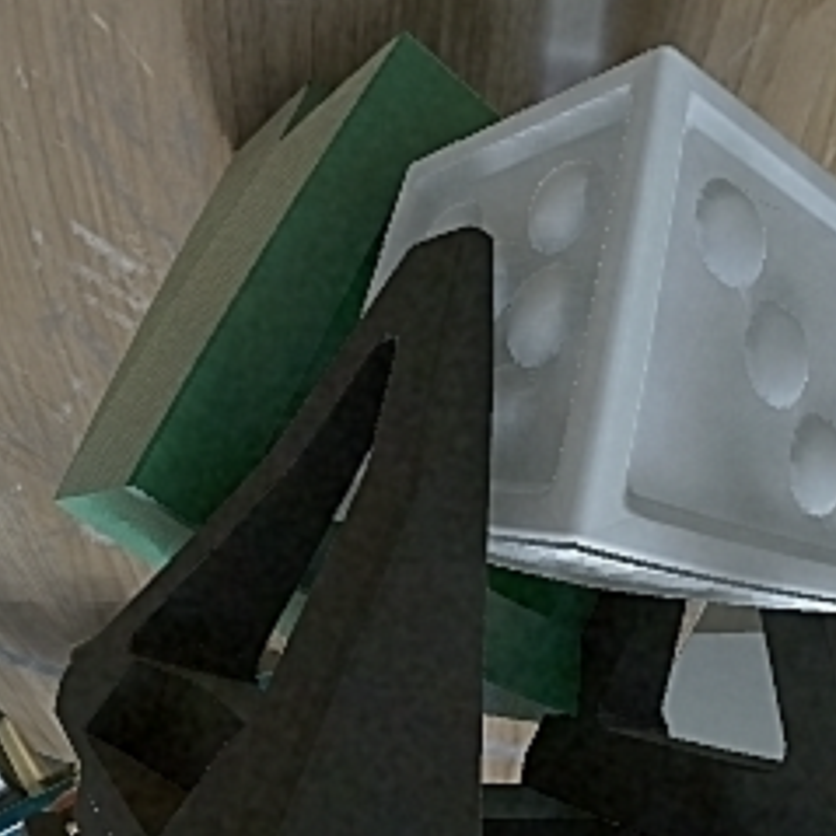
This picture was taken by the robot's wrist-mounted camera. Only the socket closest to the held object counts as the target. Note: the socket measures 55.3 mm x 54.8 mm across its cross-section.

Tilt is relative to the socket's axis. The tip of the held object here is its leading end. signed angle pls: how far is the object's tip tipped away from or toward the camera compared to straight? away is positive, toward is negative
+4°
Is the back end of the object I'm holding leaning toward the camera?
Yes.
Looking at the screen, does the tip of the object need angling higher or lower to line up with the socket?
Lower
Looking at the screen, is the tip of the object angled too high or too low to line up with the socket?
Too high
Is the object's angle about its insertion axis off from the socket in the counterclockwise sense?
Yes.
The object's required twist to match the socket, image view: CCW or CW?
CW
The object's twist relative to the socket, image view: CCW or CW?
CCW
